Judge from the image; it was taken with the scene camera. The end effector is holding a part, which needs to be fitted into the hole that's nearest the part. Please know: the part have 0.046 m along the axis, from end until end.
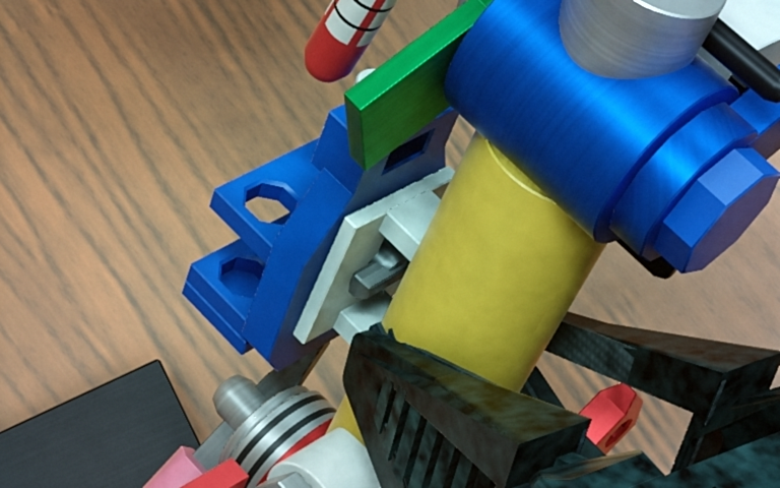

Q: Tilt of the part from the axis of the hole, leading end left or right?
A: Left

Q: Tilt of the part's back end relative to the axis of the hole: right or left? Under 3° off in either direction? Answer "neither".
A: Right

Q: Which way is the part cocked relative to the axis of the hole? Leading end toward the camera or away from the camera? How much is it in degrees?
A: Away, 6°
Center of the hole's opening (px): (272, 201)
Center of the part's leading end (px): (322, 67)
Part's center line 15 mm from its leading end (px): (356, 13)
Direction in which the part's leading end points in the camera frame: [-0.40, 0.52, 0.75]
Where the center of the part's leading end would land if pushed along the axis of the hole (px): (272, 202)
